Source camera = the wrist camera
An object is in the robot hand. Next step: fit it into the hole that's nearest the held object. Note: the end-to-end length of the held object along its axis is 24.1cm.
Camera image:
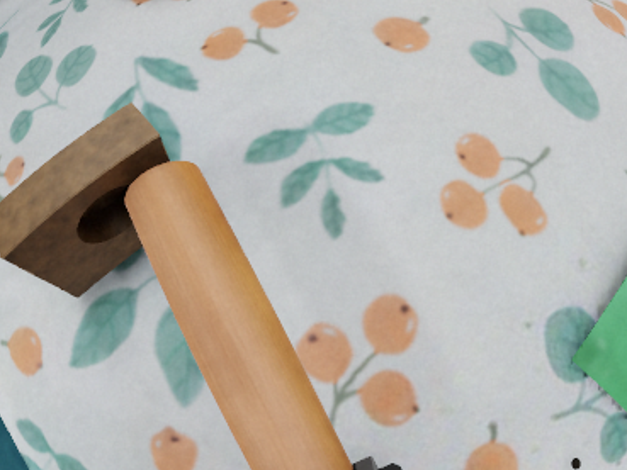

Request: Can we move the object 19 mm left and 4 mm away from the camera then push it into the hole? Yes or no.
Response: No. Tilt the object's tail end 10° right, pivoting on its leading end. Then make that move, and push it straight in.
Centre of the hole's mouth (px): (112, 215)
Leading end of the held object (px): (161, 185)
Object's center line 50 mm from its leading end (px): (225, 316)
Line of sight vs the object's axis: 58°
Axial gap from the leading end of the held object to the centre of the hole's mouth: 5 mm
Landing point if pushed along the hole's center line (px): (154, 176)
